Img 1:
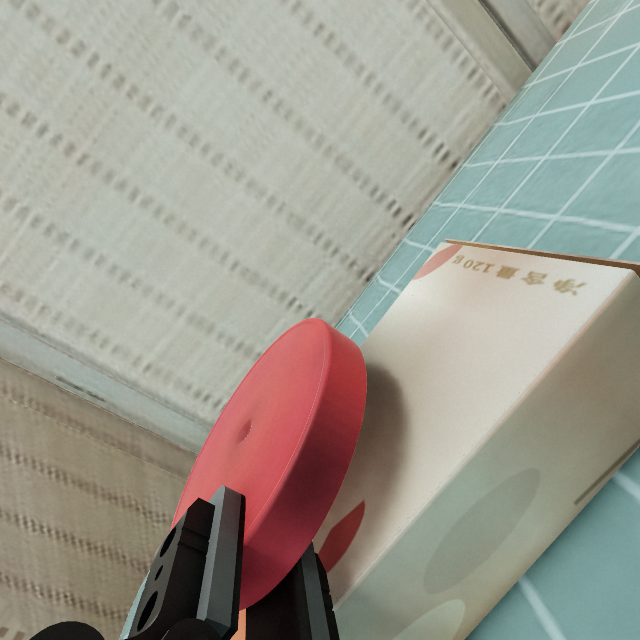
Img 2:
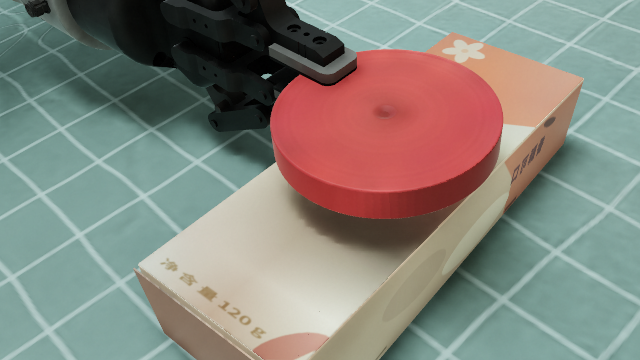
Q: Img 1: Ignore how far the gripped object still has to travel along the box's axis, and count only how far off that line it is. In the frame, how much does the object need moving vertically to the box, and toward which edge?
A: 5 mm, toward the bottom edge
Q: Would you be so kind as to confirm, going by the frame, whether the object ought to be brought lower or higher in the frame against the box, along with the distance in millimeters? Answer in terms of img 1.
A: Lower, 5 mm
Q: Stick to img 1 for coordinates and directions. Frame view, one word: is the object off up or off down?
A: up
